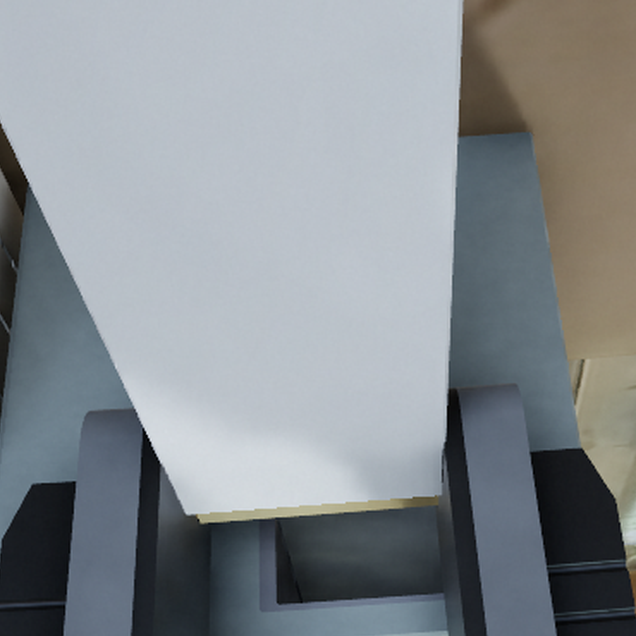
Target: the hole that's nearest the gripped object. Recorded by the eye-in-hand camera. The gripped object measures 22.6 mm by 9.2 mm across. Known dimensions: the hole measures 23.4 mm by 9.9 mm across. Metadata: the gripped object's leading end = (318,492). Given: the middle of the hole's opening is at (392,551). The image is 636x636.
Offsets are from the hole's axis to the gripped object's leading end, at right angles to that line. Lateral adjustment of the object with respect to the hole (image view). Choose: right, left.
Right

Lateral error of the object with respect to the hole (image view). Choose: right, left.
Left

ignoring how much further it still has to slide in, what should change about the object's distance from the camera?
make it closer

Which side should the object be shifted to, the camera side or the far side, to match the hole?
The camera side, 3.2 mm.

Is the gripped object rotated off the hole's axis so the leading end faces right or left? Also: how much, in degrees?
0°

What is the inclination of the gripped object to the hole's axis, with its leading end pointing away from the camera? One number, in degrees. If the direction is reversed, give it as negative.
2

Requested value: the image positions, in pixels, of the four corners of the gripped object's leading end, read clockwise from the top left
(198,478), (435,460), (440,506), (198,525)

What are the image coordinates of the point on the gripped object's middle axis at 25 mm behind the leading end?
(288,340)

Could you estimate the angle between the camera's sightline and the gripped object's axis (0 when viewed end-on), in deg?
27

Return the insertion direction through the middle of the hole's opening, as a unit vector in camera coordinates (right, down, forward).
[0.04, 0.43, 0.90]

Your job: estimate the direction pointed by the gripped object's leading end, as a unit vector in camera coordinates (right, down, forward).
[0.03, 0.40, 0.91]

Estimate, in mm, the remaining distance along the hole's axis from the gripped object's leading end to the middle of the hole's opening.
8.4 mm

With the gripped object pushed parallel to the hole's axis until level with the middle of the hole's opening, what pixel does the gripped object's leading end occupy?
(326,531)
